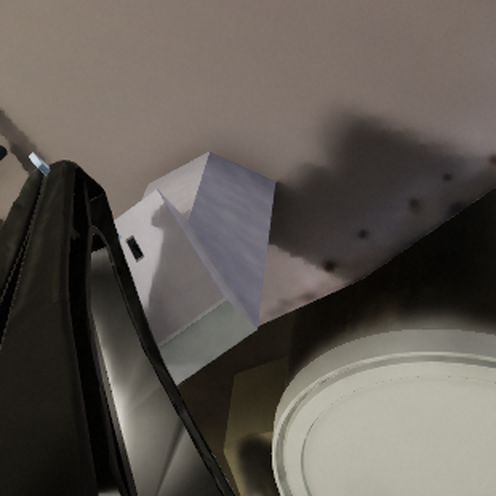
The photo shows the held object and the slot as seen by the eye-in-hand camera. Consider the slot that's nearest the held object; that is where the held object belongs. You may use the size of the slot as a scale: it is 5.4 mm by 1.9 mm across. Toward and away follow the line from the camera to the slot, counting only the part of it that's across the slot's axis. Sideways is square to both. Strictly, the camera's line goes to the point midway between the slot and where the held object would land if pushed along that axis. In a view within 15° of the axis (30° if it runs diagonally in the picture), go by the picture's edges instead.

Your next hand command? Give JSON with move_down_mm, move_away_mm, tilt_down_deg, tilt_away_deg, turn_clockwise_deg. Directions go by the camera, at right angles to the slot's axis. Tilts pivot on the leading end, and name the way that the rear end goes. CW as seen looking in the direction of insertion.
{"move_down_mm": -0.4, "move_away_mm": 0.3, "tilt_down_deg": 0, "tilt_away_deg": 0, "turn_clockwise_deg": 11}
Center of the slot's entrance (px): (134,248)
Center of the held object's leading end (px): (115,232)
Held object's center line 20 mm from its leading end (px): (66,188)
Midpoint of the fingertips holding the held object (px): (65,181)
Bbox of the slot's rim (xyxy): [126, 236, 143, 260]
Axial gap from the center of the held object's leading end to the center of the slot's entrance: 9.0 mm
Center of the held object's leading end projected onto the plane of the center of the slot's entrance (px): (134,250)
